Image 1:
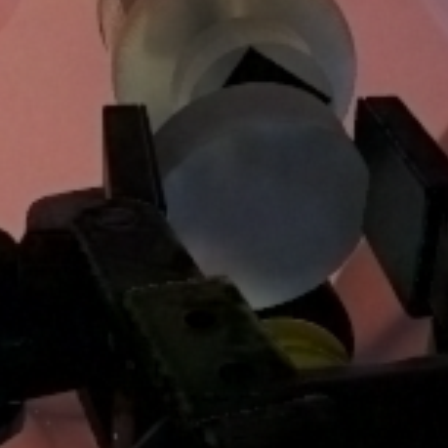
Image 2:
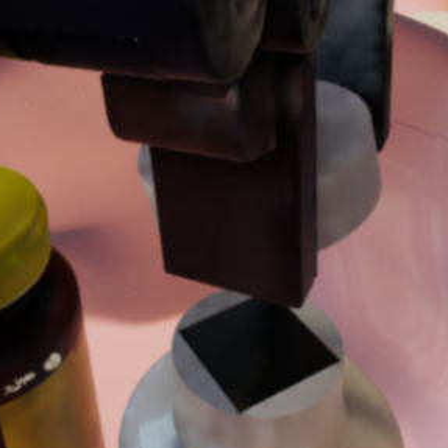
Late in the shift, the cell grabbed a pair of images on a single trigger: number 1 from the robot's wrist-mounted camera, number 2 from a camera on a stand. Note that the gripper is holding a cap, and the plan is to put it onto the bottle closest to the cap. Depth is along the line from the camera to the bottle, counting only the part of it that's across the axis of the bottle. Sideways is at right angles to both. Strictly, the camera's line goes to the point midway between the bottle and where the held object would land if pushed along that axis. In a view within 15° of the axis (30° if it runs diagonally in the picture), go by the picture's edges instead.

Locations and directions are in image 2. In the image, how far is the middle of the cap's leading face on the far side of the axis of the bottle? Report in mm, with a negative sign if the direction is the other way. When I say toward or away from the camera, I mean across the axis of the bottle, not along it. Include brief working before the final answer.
Image 2: leading end at [264, 192], bottle at [256, 344]
Image 1: leading end at [244, 181], bottle at [261, 116]
Let g be the gap along the axis, d the offset away from image 2's camera, and s the offset to the right in image 2
s ≈ 1.8 mm
In image 2 it looks 25.1 mm out along the axis: 0.68 g + 0.73 d - 0.01 s = 25.1
In image 1 it looks -8.4 mm across the axis (right is positive): -0.99 d + 0.17 s = -8.4
Solving: g = 27.5 mm, d = 8.8 mm
So: 8.8
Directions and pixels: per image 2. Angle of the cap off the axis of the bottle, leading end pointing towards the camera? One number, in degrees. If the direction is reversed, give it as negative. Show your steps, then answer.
If it were straight, the cap would be seen about 55° from end-on
It's seen about 57° from end-on
Its back end leans 57 - 55 = 2° away from the camera, so its leading end points towards the camera
So: 2
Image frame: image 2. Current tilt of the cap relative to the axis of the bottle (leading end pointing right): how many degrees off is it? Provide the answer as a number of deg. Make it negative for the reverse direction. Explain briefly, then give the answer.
Leading end at [264, 192]
10 mm back along its center line: [252, 143]
If it were straight, that would be at [264, 142]
The difference has a component of 11.9 px left
At about 6.07 px/mm, that's 11.9 / 6.07 = 2.0 mm
Its back end leans asin(2.0 / 10) = 12° that way, so its leading end points right
So: 12
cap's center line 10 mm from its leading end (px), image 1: [258, 215]
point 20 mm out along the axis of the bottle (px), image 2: [254, 258]
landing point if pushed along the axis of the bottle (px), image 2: [265, 309]
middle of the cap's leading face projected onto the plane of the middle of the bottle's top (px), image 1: [217, 125]
